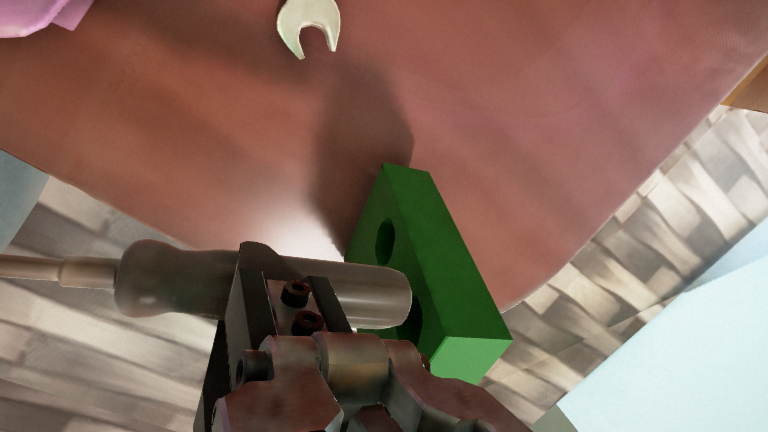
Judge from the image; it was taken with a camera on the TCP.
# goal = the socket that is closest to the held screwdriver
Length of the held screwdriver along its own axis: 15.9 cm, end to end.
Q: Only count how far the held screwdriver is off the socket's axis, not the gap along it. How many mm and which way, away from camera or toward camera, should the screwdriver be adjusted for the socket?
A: 10.9 mm away from the camera.

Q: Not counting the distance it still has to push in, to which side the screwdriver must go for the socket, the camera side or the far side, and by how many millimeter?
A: To the far side, 10.9 mm.

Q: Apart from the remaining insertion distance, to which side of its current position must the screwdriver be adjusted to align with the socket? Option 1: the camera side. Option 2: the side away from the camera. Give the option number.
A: 2

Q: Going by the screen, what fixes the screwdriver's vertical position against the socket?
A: Bring it lower

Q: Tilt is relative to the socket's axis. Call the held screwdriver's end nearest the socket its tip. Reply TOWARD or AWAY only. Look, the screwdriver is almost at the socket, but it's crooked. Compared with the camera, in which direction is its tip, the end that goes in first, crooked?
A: AWAY

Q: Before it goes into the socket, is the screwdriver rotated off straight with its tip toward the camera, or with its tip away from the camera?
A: It's rotated with its tip away from the camera.

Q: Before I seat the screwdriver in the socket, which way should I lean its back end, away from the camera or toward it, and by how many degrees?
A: Away from the camera, by 5.8 degrees.
